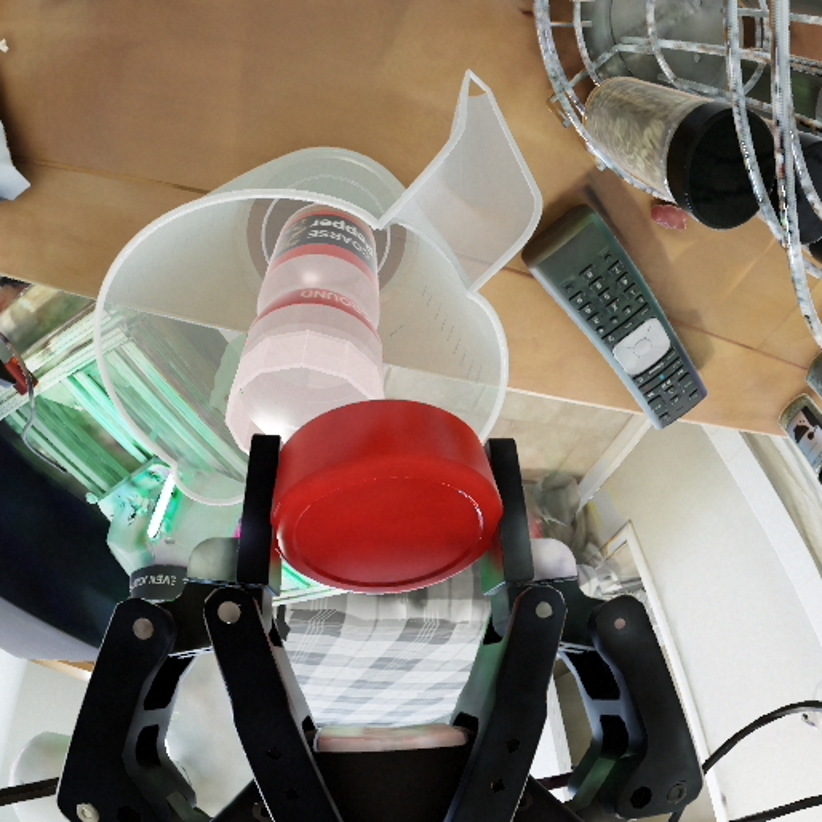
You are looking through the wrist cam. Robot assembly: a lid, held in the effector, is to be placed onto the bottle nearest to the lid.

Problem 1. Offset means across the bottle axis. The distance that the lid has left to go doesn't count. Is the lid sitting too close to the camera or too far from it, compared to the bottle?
Too close
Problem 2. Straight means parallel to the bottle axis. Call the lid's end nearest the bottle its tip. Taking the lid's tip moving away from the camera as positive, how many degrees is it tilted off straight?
5°
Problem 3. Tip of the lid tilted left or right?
Left
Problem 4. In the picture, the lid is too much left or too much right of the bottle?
Too much right
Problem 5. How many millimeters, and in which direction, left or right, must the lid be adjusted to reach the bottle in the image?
22 mm, left
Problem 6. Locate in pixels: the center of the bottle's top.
[304, 427]
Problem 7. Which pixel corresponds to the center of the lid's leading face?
[381, 480]
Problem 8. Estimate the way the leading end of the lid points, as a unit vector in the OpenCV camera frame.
[-0.10, -0.48, 0.87]
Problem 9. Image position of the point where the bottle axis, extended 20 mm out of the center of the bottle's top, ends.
[298, 480]
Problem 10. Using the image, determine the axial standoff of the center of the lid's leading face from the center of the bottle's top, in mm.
23
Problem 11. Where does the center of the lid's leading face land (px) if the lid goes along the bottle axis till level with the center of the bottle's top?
[378, 419]
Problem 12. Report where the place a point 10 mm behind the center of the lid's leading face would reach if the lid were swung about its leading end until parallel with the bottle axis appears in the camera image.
[382, 511]
